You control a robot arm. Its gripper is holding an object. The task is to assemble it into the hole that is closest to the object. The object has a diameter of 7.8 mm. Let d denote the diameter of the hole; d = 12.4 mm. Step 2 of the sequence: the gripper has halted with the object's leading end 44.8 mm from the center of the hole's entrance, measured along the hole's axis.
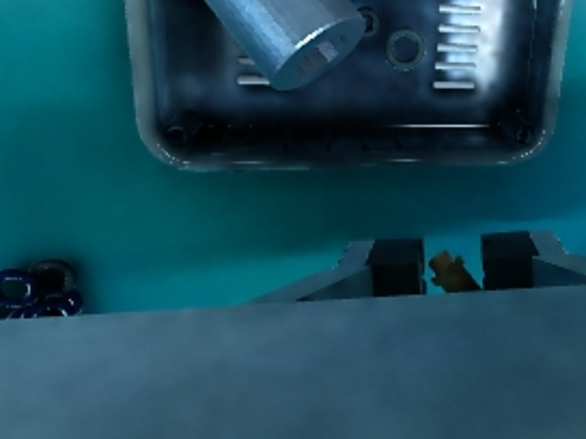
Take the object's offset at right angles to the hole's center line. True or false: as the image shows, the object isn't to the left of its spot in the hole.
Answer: False
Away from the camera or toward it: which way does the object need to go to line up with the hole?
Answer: toward
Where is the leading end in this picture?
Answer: [435, 255]
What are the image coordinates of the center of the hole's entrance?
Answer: [321, 55]
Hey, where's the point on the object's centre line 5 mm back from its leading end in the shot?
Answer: [451, 275]
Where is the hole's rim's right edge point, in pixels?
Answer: [347, 36]
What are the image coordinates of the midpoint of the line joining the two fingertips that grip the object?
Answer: [454, 268]
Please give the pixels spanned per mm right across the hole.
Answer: 5.2
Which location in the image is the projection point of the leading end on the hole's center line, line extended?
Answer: [466, 237]
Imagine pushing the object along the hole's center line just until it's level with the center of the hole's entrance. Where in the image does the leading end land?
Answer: [303, 88]
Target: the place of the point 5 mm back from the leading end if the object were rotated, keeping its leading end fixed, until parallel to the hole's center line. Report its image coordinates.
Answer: [451, 275]
